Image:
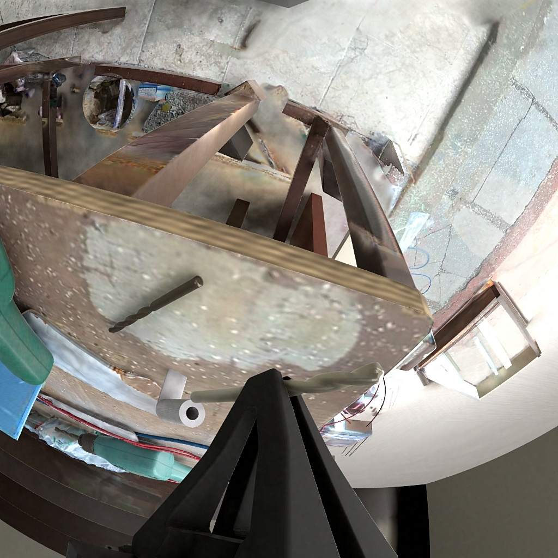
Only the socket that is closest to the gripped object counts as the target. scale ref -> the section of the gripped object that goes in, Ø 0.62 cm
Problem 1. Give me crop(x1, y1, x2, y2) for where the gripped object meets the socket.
crop(160, 350, 260, 450)
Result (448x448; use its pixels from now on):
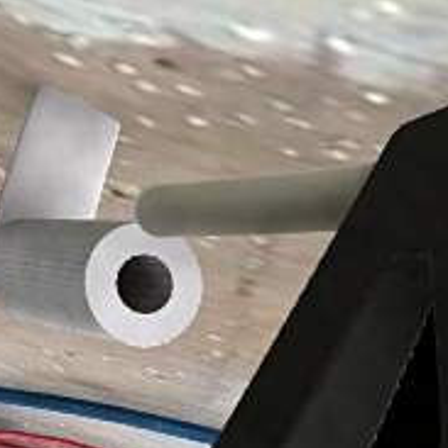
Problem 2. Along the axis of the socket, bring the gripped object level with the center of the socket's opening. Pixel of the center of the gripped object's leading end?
(141, 211)
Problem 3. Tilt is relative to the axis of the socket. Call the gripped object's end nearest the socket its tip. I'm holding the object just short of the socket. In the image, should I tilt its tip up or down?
Up
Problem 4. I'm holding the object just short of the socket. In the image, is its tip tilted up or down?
Down
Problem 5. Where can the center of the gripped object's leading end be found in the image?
(157, 211)
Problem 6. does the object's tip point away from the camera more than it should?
no
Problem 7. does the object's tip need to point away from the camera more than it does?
yes
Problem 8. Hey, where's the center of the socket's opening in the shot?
(144, 284)
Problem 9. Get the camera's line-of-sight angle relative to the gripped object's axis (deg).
29
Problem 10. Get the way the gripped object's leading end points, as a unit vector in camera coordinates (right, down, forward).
[-0.71, 0.35, 0.61]
